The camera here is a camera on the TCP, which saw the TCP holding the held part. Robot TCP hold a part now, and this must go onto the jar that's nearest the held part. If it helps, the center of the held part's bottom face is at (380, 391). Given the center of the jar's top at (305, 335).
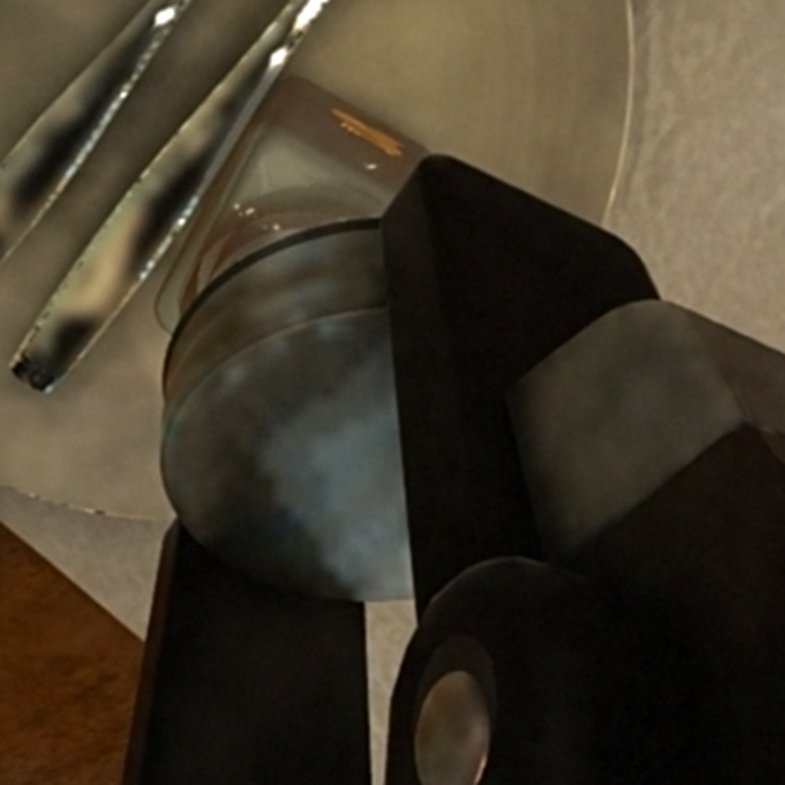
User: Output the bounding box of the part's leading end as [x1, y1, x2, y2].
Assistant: [165, 211, 596, 522]
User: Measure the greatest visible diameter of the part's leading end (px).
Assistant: 434 px
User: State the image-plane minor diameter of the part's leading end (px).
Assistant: 308 px
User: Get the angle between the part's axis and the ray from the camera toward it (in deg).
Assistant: 45.4°
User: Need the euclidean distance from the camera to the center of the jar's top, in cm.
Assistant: 12.4 cm
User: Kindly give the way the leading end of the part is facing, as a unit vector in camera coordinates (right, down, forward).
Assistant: [-0.03, -0.63, 0.78]
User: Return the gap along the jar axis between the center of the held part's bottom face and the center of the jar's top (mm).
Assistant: 36 mm
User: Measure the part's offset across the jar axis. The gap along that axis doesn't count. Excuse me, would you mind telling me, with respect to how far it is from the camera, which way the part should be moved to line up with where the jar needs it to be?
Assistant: Farther from the camera
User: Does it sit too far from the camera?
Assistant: No.
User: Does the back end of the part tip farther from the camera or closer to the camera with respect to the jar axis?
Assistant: farther
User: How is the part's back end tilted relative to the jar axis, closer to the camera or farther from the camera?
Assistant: farther
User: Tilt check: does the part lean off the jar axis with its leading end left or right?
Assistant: left
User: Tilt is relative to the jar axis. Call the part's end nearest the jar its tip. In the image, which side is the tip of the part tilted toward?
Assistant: Left
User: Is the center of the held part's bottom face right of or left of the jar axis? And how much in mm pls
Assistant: right, 9 mm
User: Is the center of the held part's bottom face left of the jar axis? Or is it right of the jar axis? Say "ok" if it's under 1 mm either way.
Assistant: right
